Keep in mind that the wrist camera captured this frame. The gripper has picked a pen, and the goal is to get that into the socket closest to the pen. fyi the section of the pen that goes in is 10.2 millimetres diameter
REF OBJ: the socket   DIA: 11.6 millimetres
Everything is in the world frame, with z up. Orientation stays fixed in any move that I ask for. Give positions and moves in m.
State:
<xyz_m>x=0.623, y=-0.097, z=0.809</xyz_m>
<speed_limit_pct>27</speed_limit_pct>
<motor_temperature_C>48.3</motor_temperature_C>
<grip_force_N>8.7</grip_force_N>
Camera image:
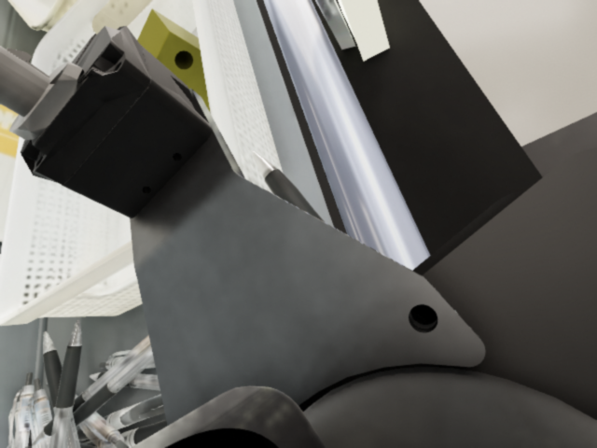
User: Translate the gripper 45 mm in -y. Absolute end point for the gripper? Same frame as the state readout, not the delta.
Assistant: x=0.623, y=-0.142, z=0.809
